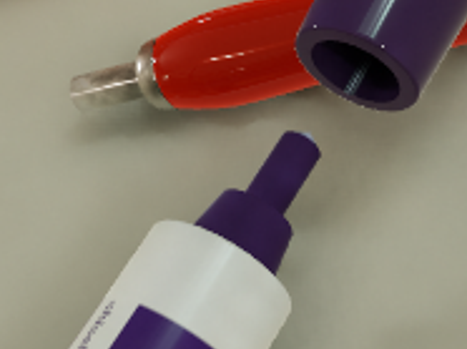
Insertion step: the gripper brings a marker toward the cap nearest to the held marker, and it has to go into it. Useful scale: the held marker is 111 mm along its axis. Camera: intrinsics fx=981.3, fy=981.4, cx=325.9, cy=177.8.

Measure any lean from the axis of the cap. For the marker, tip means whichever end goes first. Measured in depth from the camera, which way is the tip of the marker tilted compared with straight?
Away from the camera

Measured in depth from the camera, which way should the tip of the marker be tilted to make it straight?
Toward the camera

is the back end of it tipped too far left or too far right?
left

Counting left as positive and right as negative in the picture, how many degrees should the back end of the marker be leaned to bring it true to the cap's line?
-3.6°

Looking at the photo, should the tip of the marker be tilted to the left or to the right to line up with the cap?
To the left.

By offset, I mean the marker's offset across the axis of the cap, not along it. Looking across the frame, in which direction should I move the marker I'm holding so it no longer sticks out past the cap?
To the right.

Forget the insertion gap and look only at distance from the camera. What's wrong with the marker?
Too far from the camera.

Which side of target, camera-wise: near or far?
Far.
